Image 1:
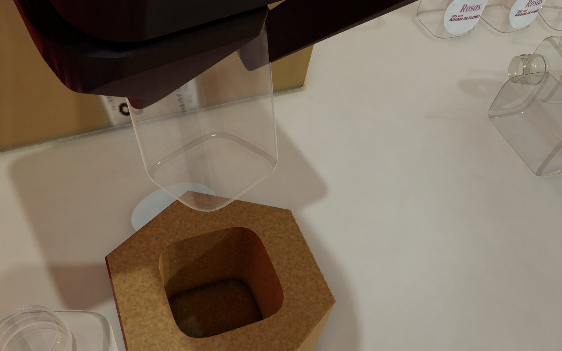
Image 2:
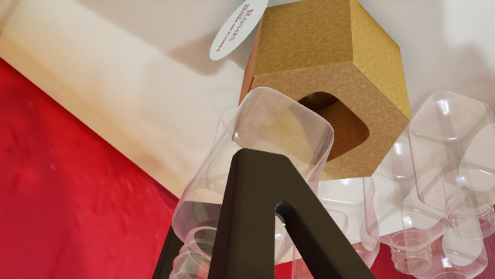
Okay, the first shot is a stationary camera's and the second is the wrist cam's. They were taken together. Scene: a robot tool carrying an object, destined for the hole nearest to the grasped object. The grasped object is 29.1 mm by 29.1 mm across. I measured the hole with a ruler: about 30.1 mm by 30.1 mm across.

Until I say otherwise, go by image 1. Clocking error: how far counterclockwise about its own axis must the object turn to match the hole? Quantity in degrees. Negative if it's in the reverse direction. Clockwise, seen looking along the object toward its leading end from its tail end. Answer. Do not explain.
-23
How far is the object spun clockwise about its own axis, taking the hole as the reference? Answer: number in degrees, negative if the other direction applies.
-23
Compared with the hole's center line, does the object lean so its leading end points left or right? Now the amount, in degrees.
right, 11°
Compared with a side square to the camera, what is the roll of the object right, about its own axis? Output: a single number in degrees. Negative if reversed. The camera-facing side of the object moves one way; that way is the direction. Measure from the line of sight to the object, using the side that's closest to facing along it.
34
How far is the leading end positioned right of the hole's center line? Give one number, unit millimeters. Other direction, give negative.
-4.0
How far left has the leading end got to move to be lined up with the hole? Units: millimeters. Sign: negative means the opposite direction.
-4.0
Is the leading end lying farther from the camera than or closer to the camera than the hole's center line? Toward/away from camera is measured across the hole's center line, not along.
farther
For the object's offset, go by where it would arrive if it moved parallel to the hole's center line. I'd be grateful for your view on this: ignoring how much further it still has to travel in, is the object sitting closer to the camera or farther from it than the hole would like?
farther
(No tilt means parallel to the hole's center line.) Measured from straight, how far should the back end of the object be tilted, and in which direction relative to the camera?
11°, toward the camera
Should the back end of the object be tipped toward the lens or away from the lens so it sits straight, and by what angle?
Toward the lens, 11°
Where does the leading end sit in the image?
[213, 173]
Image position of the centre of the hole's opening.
[220, 277]
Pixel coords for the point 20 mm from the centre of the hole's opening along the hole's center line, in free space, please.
[224, 237]
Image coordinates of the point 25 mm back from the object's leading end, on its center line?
[199, 91]
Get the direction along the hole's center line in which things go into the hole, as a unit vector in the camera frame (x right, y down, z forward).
[-0.13, 0.64, 0.76]
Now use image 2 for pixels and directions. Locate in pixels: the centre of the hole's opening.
[317, 131]
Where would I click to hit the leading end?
[281, 131]
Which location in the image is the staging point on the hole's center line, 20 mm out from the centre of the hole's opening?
[316, 174]
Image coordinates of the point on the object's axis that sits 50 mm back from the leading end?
[214, 259]
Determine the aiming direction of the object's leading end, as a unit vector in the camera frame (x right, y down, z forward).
[0.36, -0.60, 0.72]
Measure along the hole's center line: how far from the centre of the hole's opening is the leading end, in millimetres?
19.1 mm
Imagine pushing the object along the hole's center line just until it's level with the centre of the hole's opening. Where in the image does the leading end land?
[285, 90]
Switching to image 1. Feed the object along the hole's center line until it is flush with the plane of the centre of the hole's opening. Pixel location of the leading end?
[211, 214]
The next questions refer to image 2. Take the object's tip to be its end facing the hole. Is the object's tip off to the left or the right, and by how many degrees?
The right, 14°
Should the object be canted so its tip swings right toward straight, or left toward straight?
Left
